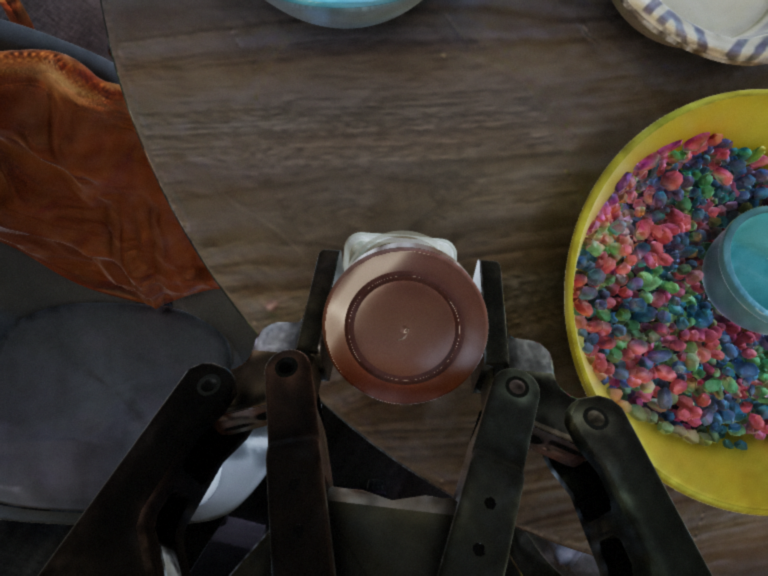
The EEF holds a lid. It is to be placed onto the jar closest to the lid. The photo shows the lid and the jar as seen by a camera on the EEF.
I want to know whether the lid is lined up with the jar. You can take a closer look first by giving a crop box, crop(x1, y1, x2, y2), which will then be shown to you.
crop(200, 140, 540, 480)
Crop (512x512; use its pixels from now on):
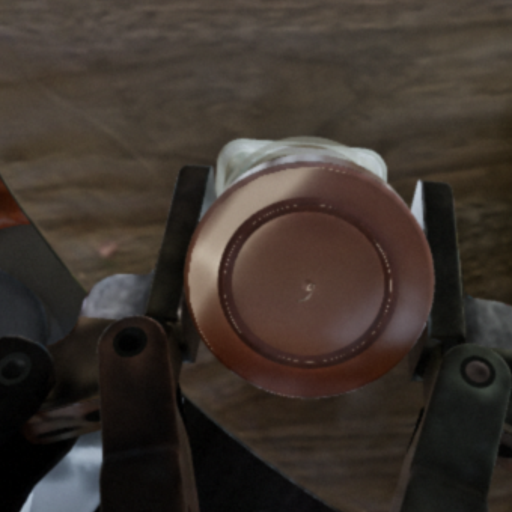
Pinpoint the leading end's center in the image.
(308, 266)
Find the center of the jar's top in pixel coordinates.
(305, 226)
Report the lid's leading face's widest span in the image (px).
228 px
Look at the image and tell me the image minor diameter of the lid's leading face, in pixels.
215 px
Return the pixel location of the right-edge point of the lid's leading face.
(423, 269)
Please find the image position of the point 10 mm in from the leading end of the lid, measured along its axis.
(307, 281)
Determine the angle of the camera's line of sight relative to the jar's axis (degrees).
5°
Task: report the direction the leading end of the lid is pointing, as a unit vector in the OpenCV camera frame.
[0.06, -0.22, 0.97]
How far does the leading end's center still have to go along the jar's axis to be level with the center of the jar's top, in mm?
Hard to tell when looking along the axis: probably 0 to 15 mm. A side view would help.
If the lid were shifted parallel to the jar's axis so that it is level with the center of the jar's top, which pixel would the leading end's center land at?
(303, 264)
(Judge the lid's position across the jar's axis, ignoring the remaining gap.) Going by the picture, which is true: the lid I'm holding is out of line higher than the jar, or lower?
lower
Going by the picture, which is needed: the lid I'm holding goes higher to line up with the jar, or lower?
higher
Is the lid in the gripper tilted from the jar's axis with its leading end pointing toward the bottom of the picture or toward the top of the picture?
Up
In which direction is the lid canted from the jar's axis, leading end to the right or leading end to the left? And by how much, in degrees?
Right, 6°
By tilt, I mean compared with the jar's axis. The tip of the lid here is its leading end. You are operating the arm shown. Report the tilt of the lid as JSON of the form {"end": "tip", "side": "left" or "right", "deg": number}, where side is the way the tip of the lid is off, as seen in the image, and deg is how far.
{"end": "tip", "side": "right", "deg": 6}
